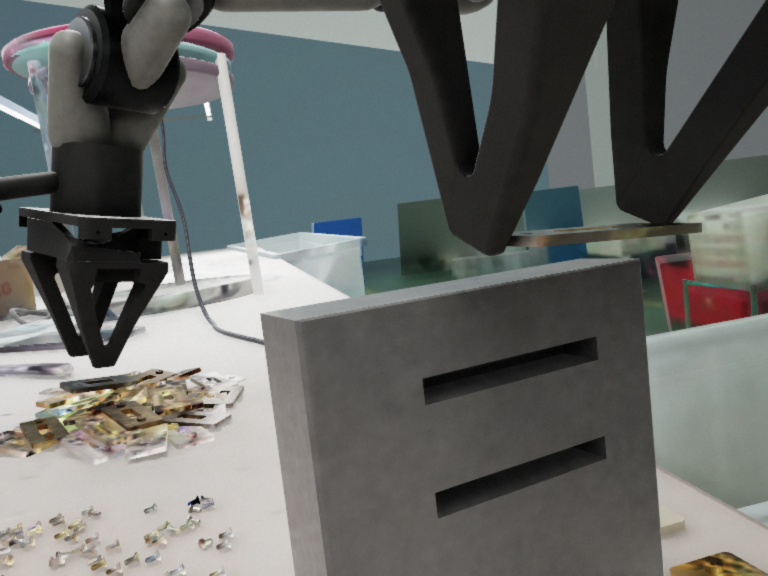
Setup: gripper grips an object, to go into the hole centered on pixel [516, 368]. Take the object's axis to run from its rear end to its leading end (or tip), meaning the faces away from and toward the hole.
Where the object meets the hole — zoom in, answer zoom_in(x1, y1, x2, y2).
zoom_in(280, 0, 750, 470)
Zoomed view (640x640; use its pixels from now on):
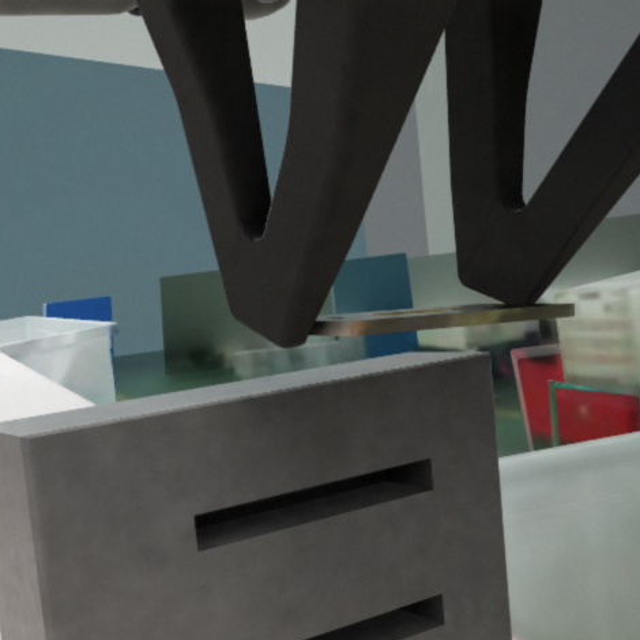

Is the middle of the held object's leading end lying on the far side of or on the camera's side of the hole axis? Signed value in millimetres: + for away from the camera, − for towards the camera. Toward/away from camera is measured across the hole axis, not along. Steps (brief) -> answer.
Leading end at [372, 317], hole at [322, 501]
Gap along the axis ≈ 7.2 mm
Pushed straight in, it lands at [343, 319]
Its miss has a component of 6.2 px away from the camera
Scale that way ≈ 4.7 px/mm
Offset = 6.2 / 4.7 = 1.3 mm
=> 1.3

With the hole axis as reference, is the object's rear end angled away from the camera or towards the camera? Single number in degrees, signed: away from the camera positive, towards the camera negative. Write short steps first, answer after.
If it were straight, the object would be seen about 42° from end-on
It's seen about 43° from end-on
Its rear end leans 43 - 42 = 1° away from the camera, so its leading end points towards the camera
=> 1

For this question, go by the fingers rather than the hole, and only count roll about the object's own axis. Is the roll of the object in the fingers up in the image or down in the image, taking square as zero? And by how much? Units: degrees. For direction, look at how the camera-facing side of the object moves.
up, 4°

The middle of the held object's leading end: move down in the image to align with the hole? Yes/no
yes

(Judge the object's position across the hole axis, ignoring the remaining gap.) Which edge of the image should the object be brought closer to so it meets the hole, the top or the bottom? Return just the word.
bottom

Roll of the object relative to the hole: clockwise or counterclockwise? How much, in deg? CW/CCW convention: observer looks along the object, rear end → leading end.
clockwise, 3°

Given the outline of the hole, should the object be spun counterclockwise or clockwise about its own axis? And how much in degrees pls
counterclockwise, 3°

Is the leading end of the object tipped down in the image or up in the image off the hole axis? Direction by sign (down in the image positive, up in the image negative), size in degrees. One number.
-2

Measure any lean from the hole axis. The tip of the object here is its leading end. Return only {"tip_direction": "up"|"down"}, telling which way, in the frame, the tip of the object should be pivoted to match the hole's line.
{"tip_direction": "down"}
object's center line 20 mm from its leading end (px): [471, 318]
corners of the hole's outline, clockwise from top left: [194, 515], [430, 458], [433, 489], [198, 551]
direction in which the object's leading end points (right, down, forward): [-0.49, -0.07, 0.87]
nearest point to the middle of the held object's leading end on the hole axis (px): [351, 507]
